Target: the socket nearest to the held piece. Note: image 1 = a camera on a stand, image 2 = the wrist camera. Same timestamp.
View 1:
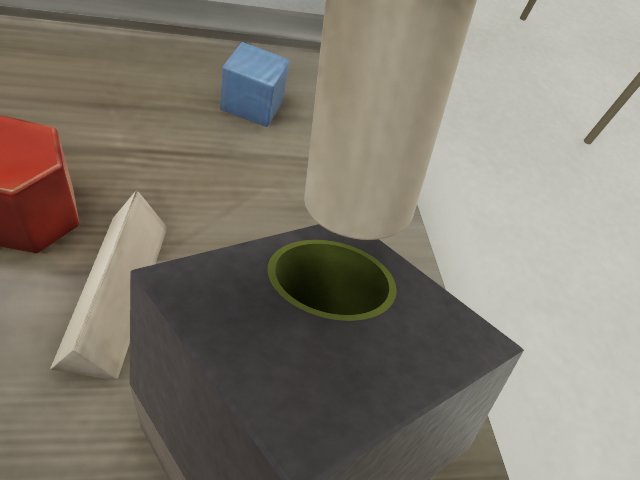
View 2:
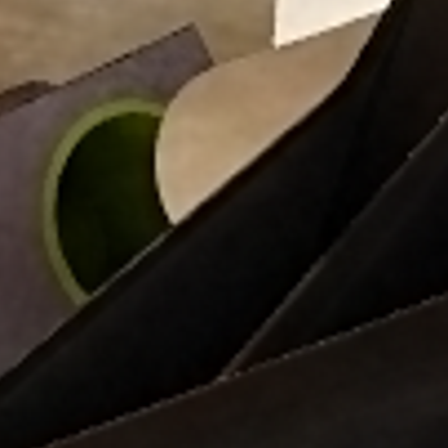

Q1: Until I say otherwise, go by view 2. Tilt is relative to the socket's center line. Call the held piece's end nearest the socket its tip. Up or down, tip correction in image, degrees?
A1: Down 6°

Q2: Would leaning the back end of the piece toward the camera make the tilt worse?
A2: Yes

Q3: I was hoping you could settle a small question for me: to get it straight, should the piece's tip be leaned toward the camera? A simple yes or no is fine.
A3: Yes

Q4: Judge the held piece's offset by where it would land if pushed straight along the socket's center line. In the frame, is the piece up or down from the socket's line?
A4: It's up from the line in the frame.

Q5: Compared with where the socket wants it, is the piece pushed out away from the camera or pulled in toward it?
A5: Pushed out
